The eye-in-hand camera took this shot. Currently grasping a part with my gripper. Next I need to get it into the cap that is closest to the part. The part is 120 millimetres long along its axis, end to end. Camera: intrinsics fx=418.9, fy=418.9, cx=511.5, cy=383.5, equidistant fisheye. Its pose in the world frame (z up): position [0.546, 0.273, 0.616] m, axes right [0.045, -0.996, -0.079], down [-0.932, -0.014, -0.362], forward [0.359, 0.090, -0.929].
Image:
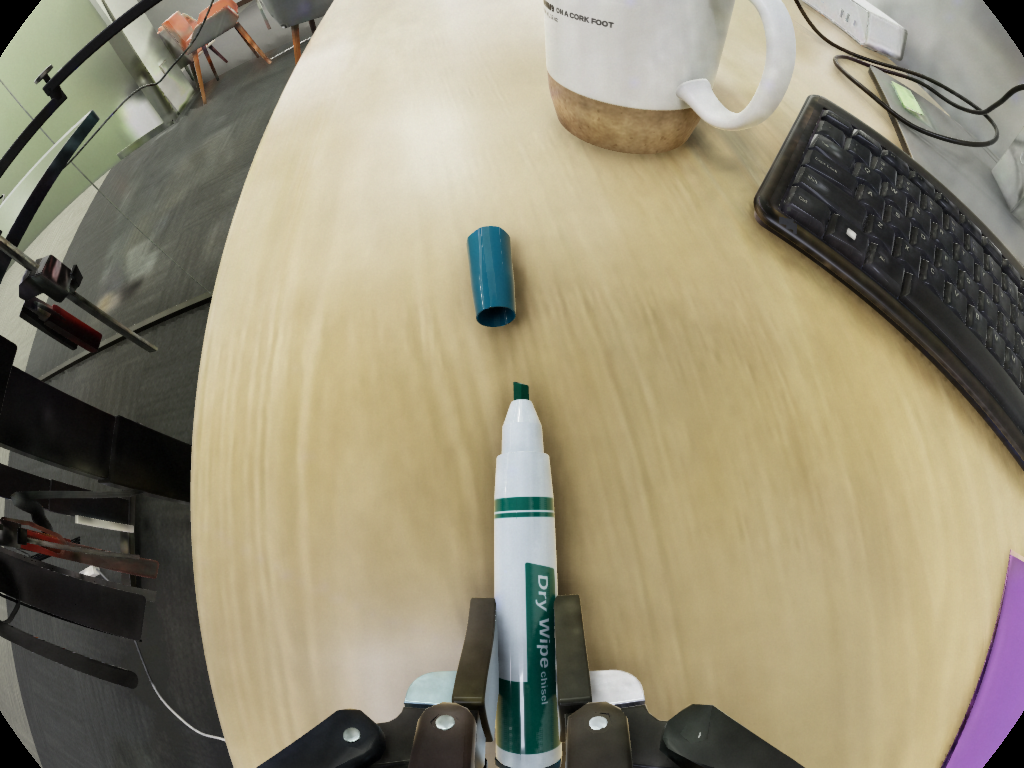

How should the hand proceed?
Swing the part's tail end 5.1° right, pivoting on its leading end. Shift the part 5.2 mm left. Then push it straight in.
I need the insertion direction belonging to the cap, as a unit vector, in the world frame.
[0.99, 0.15, -0.01]
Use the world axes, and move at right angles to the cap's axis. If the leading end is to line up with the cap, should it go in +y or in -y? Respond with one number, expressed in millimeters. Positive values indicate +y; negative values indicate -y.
5.2
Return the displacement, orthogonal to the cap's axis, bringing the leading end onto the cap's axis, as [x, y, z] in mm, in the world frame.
[-0.8, 5.2, -1.5]
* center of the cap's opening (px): [496, 317]
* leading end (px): [519, 380]
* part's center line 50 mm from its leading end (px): [523, 543]
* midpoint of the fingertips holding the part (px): [526, 621]
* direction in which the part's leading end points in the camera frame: [-0.02, -0.93, 0.37]
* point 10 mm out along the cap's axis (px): [498, 342]
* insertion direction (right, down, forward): [-0.11, -0.92, 0.38]
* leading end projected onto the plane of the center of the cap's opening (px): [510, 312]
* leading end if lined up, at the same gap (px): [503, 384]
